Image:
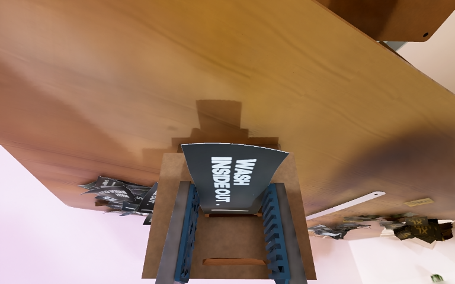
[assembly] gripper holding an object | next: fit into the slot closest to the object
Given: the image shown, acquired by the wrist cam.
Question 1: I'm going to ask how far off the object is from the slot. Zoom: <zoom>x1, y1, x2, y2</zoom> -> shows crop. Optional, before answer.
<zoom>130, 114, 300, 284</zoom>
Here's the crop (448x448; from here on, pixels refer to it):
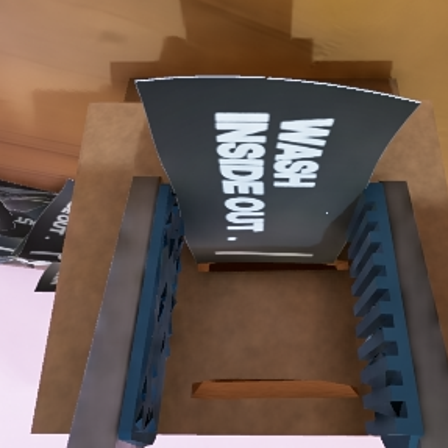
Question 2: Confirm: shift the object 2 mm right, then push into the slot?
No. Swing the object's back end 12° down in the image, pivoting on its leading end. Then make that move, and push it straight in.
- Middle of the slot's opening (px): (272, 262)
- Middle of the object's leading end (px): (265, 262)
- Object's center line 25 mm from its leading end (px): (266, 233)
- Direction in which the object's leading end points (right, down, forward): [0.00, 0.62, 0.79]
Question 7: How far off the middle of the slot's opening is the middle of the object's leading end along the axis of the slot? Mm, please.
Unclear when looking along the axis: roughly 0 to 11 mm. A side view would settle it.
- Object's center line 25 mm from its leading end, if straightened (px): (264, 256)
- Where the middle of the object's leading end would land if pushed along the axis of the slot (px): (265, 262)
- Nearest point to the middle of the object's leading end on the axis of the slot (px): (272, 262)
